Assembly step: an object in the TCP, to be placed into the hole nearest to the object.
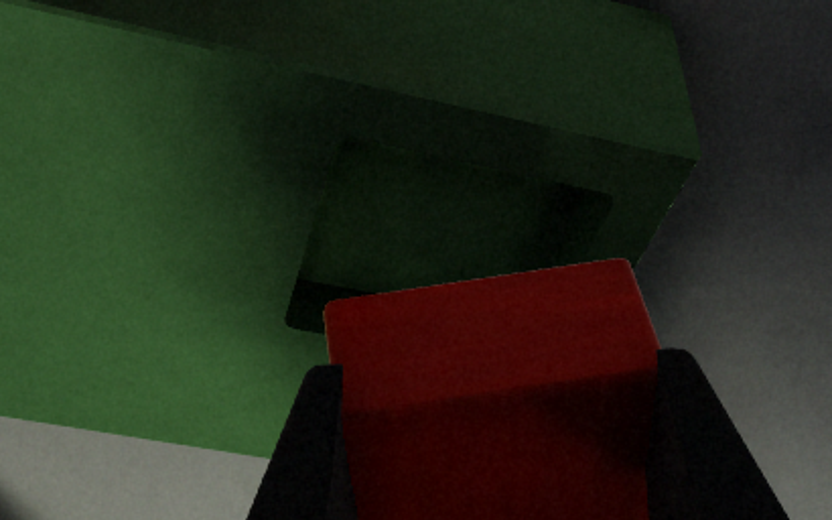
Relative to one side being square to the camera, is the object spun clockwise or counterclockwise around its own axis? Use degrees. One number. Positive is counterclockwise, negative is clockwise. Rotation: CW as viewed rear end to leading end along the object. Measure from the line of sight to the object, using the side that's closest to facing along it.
-6.5

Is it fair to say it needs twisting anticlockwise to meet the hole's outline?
No

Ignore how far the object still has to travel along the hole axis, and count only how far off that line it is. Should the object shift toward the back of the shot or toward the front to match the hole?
Toward the back

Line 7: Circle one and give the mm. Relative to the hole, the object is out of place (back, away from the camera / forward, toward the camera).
Forward, toward the camera, 6.5 mm

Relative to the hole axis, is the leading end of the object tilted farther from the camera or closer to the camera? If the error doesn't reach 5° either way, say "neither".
neither

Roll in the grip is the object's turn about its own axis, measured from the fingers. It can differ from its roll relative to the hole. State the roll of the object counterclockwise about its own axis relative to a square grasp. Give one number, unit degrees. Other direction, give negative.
0.7

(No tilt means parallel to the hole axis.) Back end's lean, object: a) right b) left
a

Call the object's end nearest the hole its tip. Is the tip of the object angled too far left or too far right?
Too far left
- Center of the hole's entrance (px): (441, 264)
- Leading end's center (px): (481, 376)
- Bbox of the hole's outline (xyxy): [282, 135, 618, 370]
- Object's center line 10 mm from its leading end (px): (498, 448)
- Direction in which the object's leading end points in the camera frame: [-0.15, -0.72, 0.68]
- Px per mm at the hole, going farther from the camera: 5.5
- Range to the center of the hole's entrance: 15.6 cm
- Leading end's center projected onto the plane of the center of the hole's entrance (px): (475, 226)
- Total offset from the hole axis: 7.8 mm
